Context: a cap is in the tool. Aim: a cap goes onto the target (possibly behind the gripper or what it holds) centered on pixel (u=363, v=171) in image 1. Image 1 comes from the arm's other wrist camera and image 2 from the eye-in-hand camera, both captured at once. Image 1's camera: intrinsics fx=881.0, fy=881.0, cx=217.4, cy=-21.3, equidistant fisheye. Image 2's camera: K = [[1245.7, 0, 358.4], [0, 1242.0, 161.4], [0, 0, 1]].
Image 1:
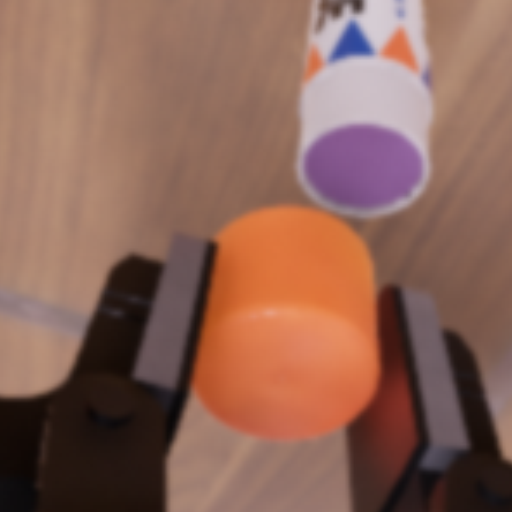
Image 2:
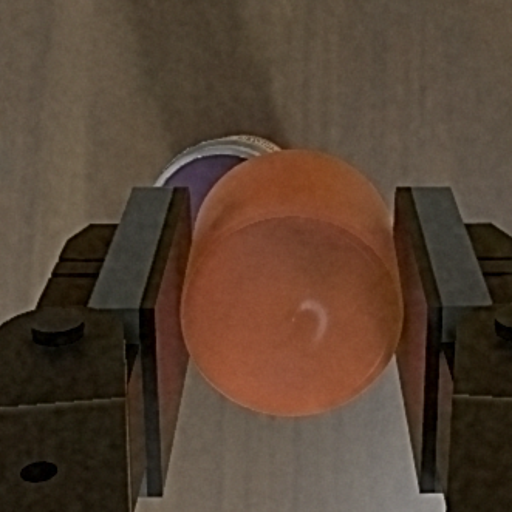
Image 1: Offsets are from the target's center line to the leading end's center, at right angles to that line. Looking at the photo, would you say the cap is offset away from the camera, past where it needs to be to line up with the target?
No
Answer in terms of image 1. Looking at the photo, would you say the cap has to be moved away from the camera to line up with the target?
Yes
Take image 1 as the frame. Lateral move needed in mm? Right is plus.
11.2 mm
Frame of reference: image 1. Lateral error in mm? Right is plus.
-11.2 mm
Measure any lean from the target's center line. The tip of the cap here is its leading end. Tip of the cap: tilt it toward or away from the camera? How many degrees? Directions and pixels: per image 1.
Toward, 14°
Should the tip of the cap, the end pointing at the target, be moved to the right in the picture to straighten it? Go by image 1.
Yes
